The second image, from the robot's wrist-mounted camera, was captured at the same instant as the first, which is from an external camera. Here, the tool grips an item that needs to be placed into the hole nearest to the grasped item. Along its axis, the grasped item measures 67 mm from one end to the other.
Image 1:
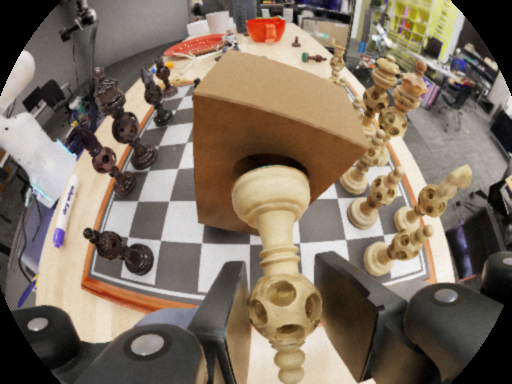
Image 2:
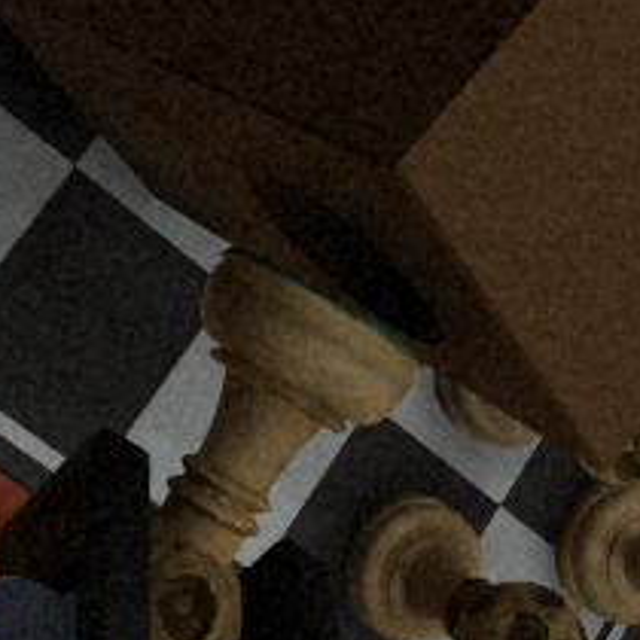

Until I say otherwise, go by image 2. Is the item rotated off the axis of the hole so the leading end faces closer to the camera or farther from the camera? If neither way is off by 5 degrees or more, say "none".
none
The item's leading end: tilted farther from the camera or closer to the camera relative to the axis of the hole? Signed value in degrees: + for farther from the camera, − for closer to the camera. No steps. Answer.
-4
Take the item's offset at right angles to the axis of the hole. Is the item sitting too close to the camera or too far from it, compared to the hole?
Too close
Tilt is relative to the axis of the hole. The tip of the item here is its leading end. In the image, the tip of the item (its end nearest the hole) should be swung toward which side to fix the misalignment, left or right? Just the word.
right
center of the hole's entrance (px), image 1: (270, 181)
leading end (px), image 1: (270, 189)
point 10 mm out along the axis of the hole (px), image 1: (268, 202)
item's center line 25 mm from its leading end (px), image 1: (279, 254)
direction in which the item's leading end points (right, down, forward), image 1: [-0.09, -0.83, 0.55]
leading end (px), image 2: (323, 302)
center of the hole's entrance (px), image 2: (341, 256)
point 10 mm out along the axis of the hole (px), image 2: (290, 314)
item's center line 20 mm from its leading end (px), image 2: (244, 446)
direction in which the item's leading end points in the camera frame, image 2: [0.50, -0.83, 0.25]
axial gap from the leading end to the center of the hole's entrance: 7 mm
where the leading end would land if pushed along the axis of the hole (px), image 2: (357, 263)
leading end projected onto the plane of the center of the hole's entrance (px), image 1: (271, 175)
